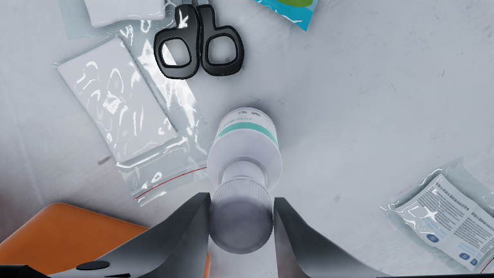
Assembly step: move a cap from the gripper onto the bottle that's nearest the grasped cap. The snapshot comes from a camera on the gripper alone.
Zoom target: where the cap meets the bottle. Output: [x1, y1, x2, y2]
[200, 120, 320, 240]
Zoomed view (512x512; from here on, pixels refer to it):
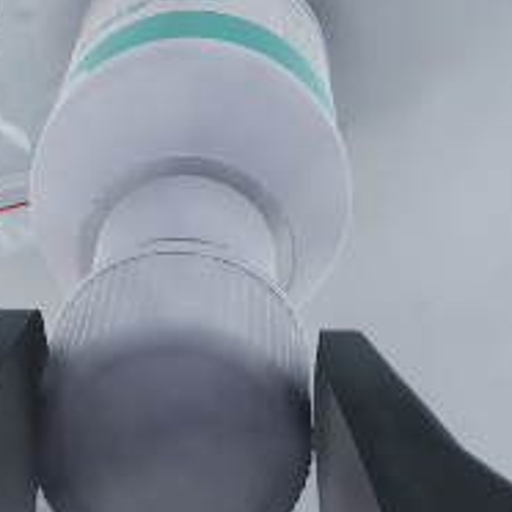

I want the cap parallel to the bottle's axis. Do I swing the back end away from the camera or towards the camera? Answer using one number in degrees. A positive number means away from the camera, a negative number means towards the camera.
4

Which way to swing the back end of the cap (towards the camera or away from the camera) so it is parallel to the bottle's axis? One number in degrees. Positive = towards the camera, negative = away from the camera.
-4

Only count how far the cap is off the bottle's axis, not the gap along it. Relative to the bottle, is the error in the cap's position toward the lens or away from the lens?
Toward the lens

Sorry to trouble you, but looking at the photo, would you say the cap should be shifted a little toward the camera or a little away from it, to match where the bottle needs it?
away

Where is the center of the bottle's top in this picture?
(180, 326)

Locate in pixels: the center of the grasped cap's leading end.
(178, 361)

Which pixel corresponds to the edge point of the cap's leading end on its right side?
(307, 371)

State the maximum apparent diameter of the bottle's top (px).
196 px

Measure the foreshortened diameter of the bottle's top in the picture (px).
172 px

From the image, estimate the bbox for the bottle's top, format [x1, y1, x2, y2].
[83, 237, 278, 411]

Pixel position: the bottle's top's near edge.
(187, 237)

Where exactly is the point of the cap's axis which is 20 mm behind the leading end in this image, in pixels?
(170, 452)

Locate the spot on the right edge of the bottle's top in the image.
(278, 333)

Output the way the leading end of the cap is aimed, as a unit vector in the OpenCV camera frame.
[0.03, -0.26, 0.97]

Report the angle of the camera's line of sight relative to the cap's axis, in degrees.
26 degrees

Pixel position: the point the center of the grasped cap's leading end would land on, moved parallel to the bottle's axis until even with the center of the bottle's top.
(182, 306)

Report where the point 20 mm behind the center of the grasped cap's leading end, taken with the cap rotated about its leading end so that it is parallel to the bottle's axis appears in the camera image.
(170, 465)

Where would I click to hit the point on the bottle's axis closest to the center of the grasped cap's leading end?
(176, 382)
